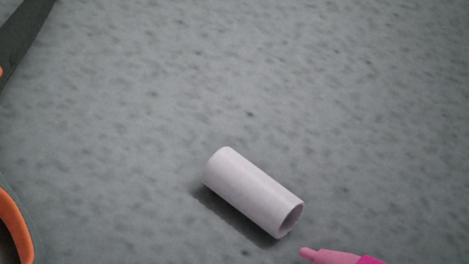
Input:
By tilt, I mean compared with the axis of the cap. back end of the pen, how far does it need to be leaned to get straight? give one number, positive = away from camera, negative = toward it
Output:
+7°

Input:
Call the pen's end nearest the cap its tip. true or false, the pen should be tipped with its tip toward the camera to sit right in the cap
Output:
true

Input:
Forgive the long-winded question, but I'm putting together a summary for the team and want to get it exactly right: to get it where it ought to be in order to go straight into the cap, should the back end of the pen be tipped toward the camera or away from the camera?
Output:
Away

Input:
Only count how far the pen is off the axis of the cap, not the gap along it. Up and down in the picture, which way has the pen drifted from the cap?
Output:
Down

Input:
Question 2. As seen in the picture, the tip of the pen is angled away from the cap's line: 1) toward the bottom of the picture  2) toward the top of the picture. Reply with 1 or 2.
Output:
1

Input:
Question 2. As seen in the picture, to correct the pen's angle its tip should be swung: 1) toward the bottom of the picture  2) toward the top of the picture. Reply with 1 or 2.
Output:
2

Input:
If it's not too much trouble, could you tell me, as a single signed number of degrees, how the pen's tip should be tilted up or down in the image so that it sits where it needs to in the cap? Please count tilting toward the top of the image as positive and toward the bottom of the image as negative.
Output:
+13°
